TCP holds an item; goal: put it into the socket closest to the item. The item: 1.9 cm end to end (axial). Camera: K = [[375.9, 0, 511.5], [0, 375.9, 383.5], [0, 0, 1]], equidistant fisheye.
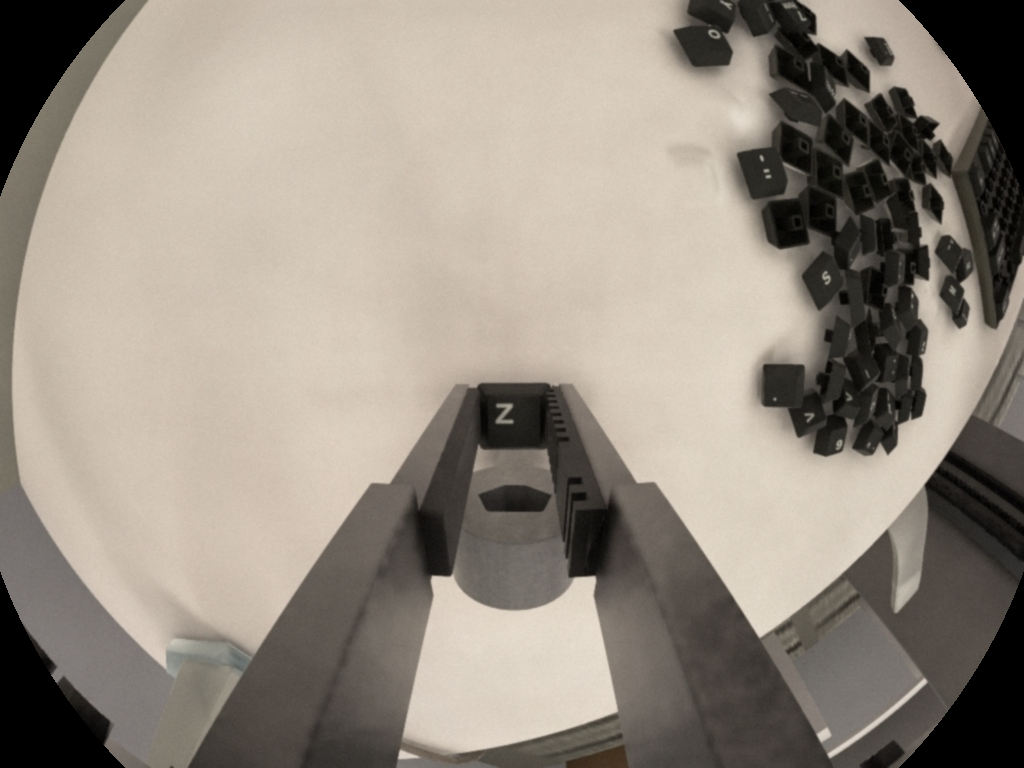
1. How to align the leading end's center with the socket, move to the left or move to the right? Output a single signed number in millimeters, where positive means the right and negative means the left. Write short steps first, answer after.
Leading end at (514, 452), socket at (514, 497)
Gap along the axis ≈ 9.9 mm
Pushed straight in, it lands at (514, 484)
Its miss has a component of 1.1 px to the left
Scale that way ≈ 3.79 px/mm
Offset = 1.1 / 3.79 = 0.3 mm
Answer: 0.3

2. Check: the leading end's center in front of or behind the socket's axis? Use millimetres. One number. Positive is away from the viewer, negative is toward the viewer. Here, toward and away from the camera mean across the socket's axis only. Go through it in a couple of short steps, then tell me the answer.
Leading end at (514, 452), socket at (514, 497)
Gap along the axis ≈ 9.9 mm
Pushed straight in, it lands at (514, 484)
Its miss has a component of 13.5 px away from the viewer
Scale that way ≈ 2.03 px/mm
Offset = 13.5 / 2.03 = 6.7 mm
Answer: 6.7

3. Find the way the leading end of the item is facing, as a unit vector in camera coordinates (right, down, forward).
[0.01, 0.96, 0.29]

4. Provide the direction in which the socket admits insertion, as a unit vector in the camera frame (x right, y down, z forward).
[-0.01, 0.96, 0.29]

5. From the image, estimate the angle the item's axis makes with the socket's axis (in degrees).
1 degree
